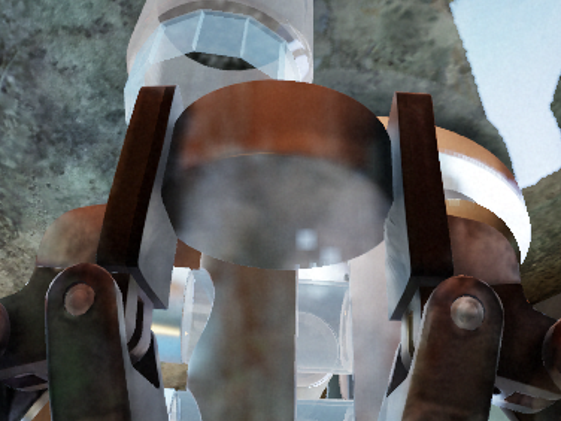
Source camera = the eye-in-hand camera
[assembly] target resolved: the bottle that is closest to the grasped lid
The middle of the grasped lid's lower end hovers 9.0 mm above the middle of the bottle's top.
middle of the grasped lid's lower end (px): [280, 153]
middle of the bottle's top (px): [210, 117]
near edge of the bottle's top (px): [214, 46]
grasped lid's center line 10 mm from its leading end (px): [278, 197]
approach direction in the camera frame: [0.00, -0.78, 0.63]
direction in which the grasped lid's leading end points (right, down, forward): [0.02, -0.84, 0.54]
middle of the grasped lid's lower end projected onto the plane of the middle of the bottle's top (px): [282, 120]
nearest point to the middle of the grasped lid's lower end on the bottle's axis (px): [204, 149]

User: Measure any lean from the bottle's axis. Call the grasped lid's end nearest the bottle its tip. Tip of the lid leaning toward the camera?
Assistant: Yes

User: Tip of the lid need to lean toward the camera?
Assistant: No

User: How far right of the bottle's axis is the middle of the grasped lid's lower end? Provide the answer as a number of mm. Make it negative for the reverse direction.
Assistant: 14.8

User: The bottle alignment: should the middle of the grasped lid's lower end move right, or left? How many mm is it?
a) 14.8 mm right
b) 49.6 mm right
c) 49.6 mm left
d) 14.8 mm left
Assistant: d
